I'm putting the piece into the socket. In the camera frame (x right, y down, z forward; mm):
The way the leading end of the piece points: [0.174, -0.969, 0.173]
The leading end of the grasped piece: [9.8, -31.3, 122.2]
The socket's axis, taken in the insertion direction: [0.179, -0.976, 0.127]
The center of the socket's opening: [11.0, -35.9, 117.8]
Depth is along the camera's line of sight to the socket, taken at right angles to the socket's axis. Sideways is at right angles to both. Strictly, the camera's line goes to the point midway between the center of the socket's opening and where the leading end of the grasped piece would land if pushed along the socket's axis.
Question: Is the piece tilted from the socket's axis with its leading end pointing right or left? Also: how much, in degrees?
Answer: 0°
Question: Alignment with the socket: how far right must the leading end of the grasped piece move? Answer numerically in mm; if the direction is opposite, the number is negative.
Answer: 0.5
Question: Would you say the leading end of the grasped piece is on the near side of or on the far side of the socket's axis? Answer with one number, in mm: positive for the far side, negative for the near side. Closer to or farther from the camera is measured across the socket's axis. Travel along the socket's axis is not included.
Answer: 5.0
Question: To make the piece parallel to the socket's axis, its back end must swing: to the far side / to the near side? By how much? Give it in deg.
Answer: 3° to the far side
